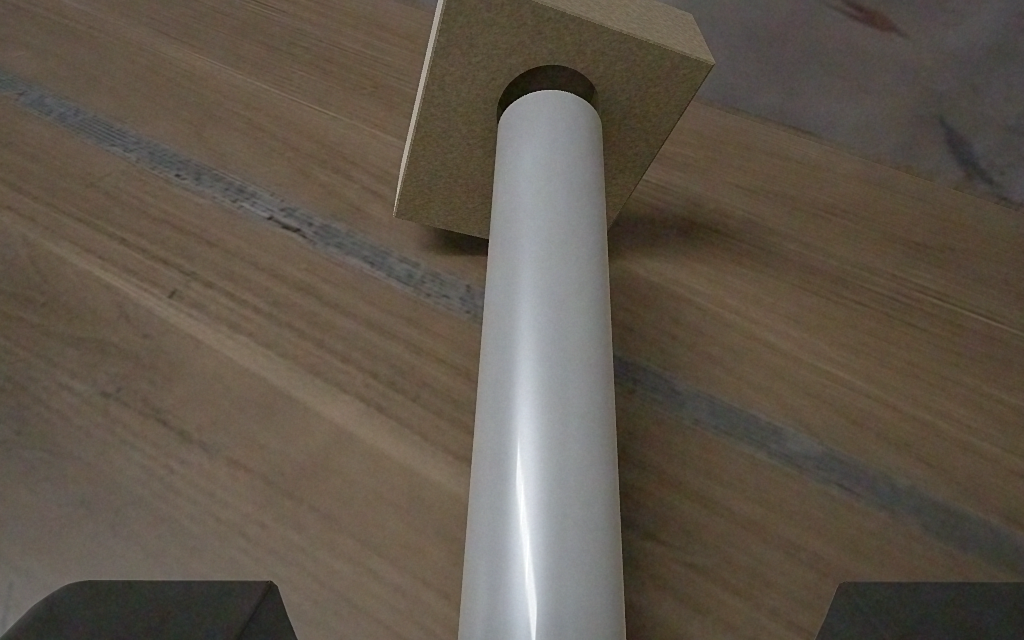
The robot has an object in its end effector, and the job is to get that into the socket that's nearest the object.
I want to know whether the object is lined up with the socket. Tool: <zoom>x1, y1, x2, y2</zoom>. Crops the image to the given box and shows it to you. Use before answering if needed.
<zoom>330, 0, 870, 540</zoom>
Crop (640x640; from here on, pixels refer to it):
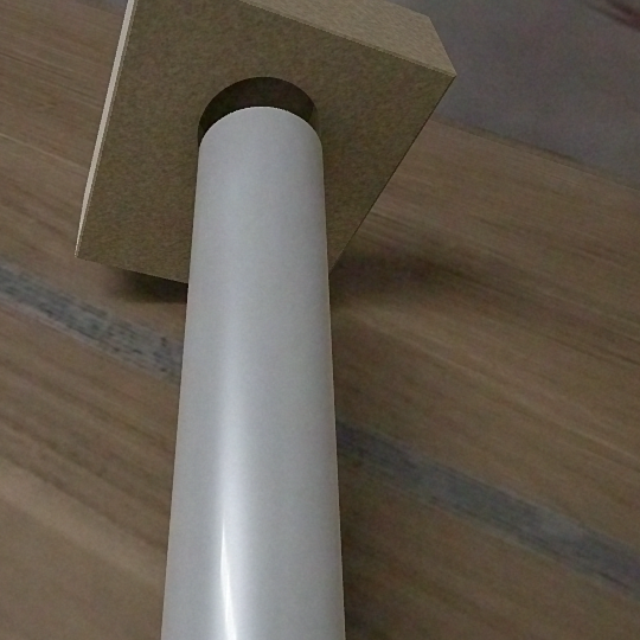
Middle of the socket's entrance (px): (259, 136)
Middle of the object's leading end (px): (260, 154)
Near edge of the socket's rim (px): (252, 77)
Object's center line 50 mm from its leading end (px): (258, 273)
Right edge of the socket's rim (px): (321, 127)
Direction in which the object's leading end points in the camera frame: [0.04, -0.88, 0.48]
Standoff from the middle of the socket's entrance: 11.3 mm
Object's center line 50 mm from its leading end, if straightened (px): (271, 254)

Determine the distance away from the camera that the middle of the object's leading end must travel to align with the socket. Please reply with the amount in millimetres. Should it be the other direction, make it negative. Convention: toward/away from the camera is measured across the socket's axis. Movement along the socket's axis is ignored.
0.3

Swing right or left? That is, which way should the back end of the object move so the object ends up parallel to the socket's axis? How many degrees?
Right, 5°

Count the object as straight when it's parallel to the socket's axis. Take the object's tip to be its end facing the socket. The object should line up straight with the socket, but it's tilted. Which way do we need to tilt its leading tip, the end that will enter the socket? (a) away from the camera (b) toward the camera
a

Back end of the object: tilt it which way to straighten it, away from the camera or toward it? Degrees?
Toward the camera, 8°
